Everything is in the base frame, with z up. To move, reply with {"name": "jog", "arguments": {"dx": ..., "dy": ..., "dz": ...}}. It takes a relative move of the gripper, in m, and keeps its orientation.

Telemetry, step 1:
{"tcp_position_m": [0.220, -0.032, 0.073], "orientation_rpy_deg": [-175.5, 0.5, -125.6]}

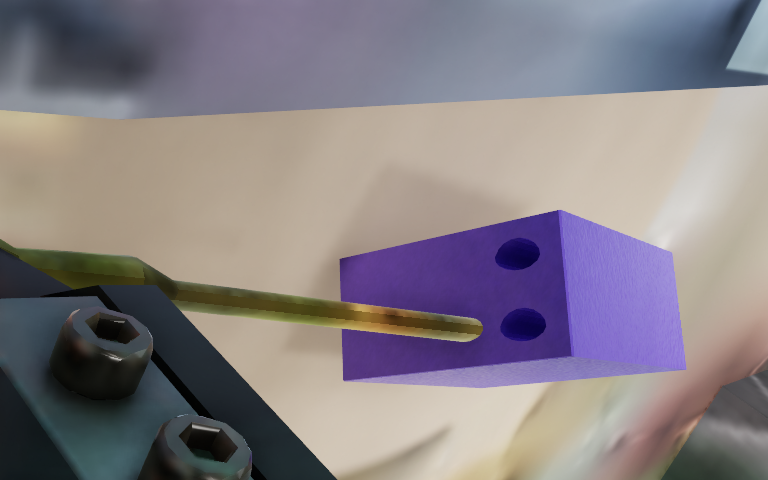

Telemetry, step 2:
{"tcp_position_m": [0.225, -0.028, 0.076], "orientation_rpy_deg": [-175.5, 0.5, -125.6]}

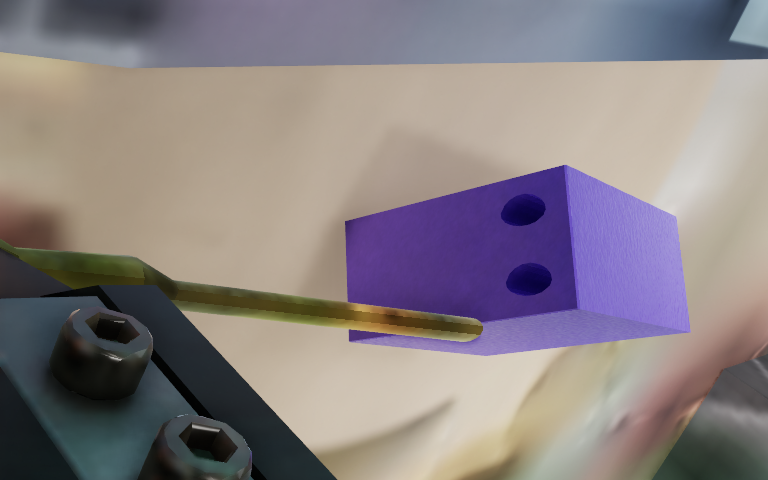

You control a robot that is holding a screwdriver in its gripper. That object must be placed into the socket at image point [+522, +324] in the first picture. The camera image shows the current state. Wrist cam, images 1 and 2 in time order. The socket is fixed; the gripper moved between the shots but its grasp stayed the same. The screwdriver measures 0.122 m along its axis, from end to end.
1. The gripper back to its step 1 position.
{"name": "jog", "arguments": {"dx": -0.005, "dy": -0.004, "dz": -0.003}}
